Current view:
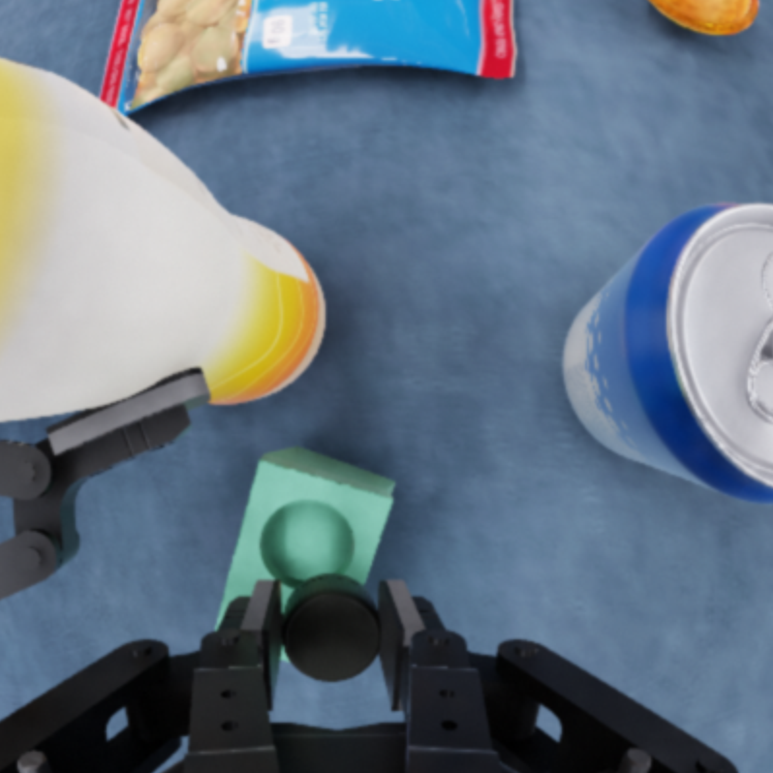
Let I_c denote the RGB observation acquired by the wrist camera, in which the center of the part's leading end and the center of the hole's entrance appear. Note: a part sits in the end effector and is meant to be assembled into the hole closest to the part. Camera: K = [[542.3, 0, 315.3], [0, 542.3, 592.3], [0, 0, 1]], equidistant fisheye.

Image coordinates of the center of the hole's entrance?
(307, 546)

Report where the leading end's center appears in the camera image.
(330, 616)

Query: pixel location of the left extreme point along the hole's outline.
(259, 548)

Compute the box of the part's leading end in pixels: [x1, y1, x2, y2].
[283, 573, 375, 658]

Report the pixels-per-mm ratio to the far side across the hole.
3.0

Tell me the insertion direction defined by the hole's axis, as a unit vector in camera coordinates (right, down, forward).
[-0.01, -0.35, 0.94]

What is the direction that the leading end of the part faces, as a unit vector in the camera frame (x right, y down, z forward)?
[-0.02, -0.35, 0.94]

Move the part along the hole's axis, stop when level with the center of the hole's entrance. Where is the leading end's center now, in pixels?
(328, 600)

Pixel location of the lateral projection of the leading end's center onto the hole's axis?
(306, 559)

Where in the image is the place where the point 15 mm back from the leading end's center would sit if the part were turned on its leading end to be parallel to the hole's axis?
(331, 637)

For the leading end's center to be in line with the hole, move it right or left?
Left

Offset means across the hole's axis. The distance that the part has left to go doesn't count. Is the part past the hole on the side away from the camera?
Yes

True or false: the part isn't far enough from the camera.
False

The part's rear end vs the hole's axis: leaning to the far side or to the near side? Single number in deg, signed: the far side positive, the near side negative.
0
